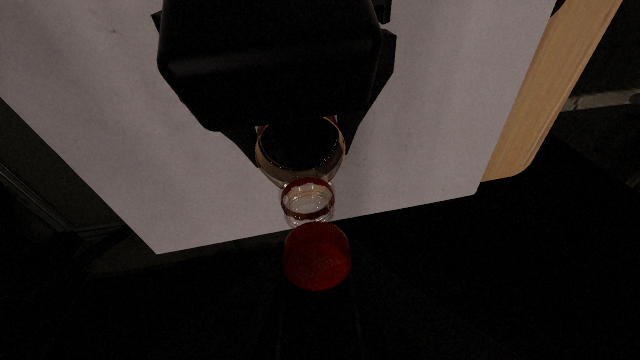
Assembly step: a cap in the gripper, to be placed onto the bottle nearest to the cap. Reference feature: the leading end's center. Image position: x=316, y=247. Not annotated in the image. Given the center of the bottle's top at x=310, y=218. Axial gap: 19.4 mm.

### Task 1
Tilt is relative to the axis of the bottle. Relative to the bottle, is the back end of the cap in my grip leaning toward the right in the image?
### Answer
No
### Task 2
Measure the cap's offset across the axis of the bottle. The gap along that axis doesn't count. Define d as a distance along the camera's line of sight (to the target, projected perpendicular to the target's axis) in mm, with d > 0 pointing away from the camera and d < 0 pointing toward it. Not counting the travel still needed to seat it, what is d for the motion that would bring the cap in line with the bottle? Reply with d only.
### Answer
1.8
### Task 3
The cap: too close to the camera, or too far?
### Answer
Too close
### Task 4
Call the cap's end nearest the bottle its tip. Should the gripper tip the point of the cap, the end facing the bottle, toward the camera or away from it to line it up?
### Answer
Toward the camera
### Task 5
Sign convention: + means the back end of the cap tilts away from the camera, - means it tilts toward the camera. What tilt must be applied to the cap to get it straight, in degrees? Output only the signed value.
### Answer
+17
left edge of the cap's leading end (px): x=284, y=251
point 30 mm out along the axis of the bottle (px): x=318, y=271
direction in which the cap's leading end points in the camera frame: [-0.04, -0.41, 0.91]
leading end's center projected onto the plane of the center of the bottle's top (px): x=311, y=216
